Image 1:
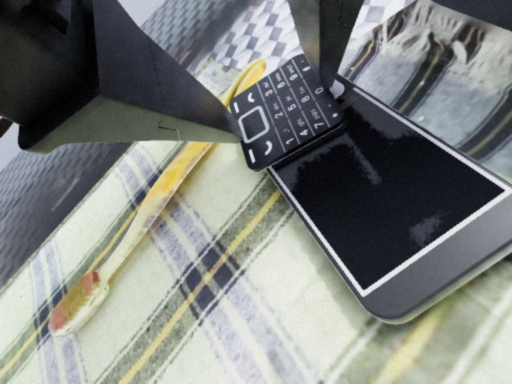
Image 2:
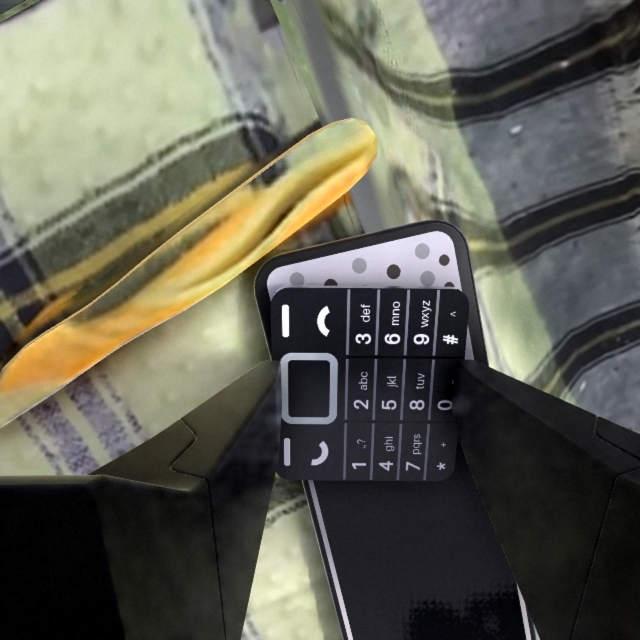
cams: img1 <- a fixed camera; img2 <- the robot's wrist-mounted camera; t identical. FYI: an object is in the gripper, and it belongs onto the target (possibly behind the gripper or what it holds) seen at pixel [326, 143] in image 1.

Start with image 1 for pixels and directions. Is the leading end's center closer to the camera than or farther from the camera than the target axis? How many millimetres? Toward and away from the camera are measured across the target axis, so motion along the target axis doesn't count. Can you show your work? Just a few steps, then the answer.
Image 1: leading end at (281, 112), target at (326, 143)
Image 2: leading end at (365, 385), target at (405, 484)
Let g be the gap along the axis, d the offset away from image 1's camera, and s the offset to the right in image 1
s ≈ -8.4 mm
In image 1 it looks 21.4 mm out along the axis: 0.67 g + 0.74 d + 0.04 s = 21.4
In image 2 it looks -22.6 mm out along the axis: 0.51 g - 0.84 d + 0.2 s = -22.6
Solving: g = 3.0 mm, d = 26.7 mm
=> 26.7 mm farther
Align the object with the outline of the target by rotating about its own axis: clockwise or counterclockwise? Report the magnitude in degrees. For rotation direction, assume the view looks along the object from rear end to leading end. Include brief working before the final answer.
Across its leading end, its midline runs from (240, 137) to (325, 85)
Matched to the target, that would run from (244, 144) to (320, 78)
So it's rolled about 14° clockwise
=> 14° counterclockwise
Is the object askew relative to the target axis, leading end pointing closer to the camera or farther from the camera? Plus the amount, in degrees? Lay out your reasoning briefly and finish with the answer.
Leading end at (281, 112)
10 mm back along its center line: (271, 97)
If it were straight, that would be at (270, 96)
The difference has a component of 1.2 px closer to the camera
At about 1.47 px/mm, that's 1.2 / 1.47 = 0.8 mm
Its rear end leans asin(0.8 / 10) = 5° that way, so its leading end points farther from the camera
=> 5° farther
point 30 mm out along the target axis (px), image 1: (293, 85)
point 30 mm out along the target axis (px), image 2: (432, 570)
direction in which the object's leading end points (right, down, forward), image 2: [0.00, -0.27, 0.96]
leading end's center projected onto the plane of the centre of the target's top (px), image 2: (364, 381)
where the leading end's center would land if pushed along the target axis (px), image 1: (284, 116)
